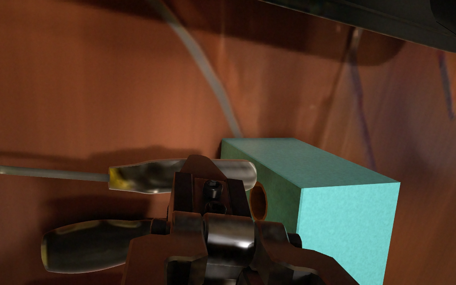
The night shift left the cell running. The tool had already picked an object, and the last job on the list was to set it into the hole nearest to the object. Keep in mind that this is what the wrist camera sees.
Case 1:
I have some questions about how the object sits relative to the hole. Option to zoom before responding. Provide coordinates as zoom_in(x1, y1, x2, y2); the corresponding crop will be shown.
zoom_in(140, 70, 320, 250)
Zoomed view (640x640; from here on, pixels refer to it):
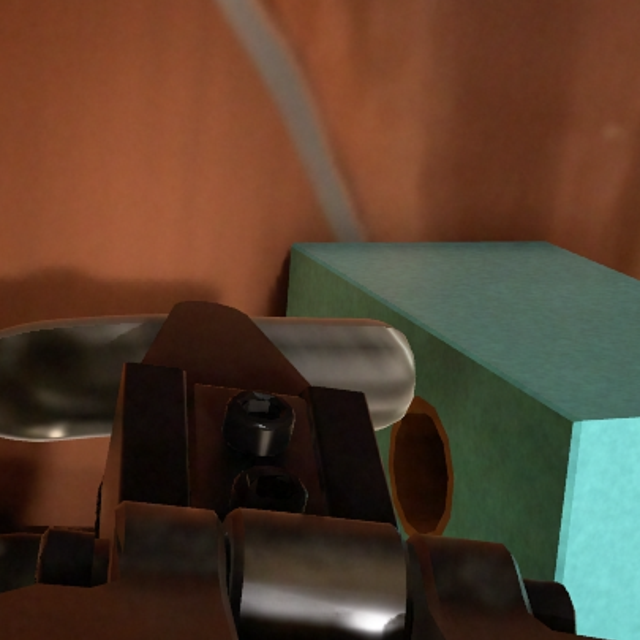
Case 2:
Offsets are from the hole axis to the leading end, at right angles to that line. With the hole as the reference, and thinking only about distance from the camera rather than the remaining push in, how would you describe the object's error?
Closer to the camera than the target
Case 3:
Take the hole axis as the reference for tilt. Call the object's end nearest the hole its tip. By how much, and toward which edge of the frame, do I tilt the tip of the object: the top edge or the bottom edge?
3° toward the top edge
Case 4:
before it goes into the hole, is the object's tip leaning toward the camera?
no
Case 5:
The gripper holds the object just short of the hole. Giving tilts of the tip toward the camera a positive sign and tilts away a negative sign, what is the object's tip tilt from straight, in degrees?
-2°
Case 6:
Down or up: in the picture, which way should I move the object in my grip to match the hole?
down
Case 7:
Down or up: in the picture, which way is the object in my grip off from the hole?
up
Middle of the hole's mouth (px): (419, 471)
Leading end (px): (400, 375)
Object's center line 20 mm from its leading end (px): (233, 373)
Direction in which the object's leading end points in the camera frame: [0.92, 0.04, 0.39]
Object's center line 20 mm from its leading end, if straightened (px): (232, 383)
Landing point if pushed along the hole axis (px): (456, 373)
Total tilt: 3°
